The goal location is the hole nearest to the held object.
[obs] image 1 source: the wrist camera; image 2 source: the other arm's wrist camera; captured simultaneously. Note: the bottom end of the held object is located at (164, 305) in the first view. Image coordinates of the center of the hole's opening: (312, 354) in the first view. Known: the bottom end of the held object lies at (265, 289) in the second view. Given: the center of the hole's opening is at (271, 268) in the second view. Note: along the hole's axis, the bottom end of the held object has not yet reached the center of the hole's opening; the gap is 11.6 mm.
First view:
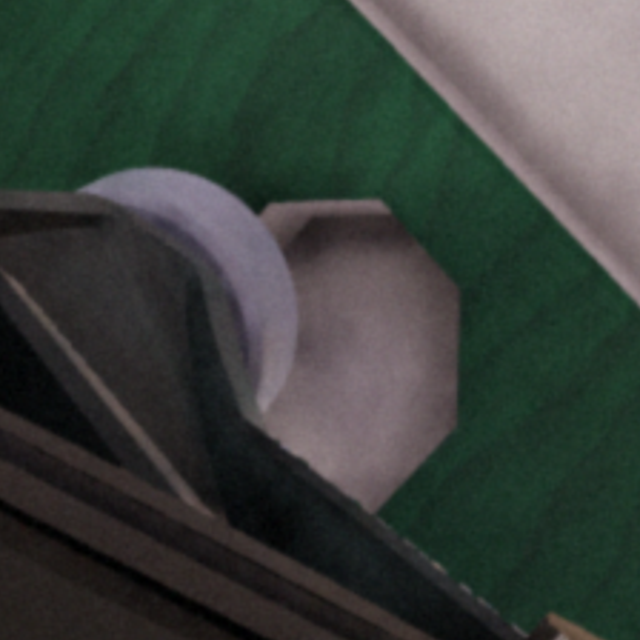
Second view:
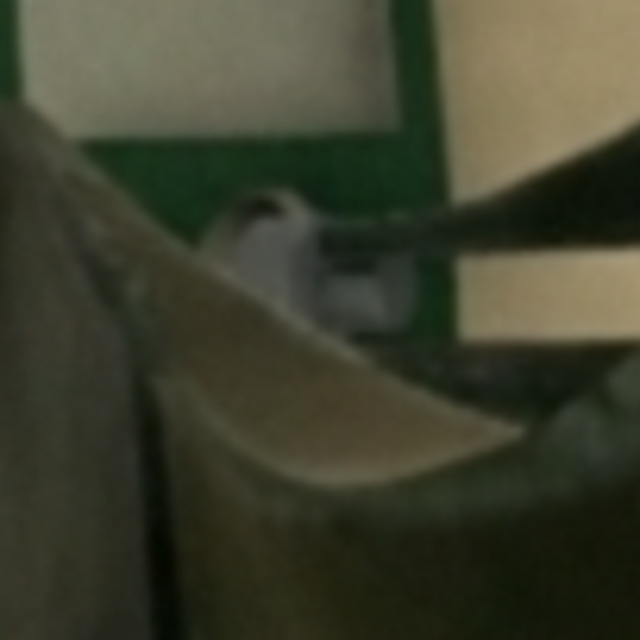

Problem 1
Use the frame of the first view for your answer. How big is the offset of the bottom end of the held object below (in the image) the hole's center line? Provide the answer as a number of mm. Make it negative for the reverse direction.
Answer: -1.4
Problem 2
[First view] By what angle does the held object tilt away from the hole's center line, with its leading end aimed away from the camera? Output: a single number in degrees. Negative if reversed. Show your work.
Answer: Leading end at (164, 305)
10 mm back along its center line: (126, 332)
If it were straight, that would be at (101, 291)
The difference has a component of 27.1 px nearer to the camera
At about 9.18 px/mm, that's 27.1 / 9.18 = 3.0 mm
Its back end leans asin(3.0 / 10) = 17° that way, so its leading end points further from the camera
So: 17
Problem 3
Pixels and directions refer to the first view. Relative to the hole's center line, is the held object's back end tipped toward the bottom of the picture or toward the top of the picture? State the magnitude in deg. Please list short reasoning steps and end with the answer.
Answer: Leading end at (164, 305)
10 mm back along its center line: (126, 332)
If it were straight, that would be at (101, 291)
The difference has a component of 35.0 px toward the bottom of the picture
At about 11.55 px/mm, that's 35.0 / 11.55 = 3.0 mm
Its back end leans asin(3.0 / 10) = 17° that way, so its leading end points toward the top of the picture
So: 17° down
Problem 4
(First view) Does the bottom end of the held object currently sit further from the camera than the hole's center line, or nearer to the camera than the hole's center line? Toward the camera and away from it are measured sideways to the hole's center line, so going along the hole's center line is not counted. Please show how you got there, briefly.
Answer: The first view: leading end at (164, 305), hole at (312, 354)
The second view: leading end at (265, 289), hole at (271, 268)
Let g be the gap along the axis, d the offset away from the first view's camera, and s the offset downward in the first view
s ≈ -1.4 mm
In the first view it looks 14.0 mm out along the axis: 0.52 g + 0.86 d + 0.01 s = 14.0
In the second view it looks -1.5 mm out along the axis: 0.51 g - 0.73 d + 0.45 s = -1.5
Solving: g = 11.6 mm, d = 9.3 mm
So: Further
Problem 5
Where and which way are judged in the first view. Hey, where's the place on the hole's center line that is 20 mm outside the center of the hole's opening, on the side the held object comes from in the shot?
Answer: (193, 328)
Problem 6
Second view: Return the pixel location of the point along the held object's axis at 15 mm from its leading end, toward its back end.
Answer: (335, 290)
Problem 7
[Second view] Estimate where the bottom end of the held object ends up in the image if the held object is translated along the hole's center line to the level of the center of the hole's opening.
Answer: (234, 292)
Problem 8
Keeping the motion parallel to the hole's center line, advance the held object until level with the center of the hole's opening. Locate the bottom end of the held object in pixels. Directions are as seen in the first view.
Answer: (232, 321)
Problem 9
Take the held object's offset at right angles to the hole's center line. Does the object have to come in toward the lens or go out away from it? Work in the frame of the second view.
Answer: out
